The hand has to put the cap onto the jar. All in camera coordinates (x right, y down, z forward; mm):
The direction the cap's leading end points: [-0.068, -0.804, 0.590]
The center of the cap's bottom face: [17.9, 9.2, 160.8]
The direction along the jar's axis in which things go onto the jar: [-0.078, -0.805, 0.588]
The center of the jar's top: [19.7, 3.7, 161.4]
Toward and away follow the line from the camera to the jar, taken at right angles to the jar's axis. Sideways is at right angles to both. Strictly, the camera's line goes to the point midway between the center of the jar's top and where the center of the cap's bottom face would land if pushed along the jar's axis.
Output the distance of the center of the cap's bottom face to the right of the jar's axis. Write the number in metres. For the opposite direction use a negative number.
-0.0026
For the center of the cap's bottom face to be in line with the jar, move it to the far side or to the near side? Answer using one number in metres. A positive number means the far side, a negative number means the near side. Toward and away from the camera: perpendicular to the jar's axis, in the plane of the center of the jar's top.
-0.0023
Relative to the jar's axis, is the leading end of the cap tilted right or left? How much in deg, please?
Right, 1°
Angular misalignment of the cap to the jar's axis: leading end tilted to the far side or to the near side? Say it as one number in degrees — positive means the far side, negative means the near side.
0
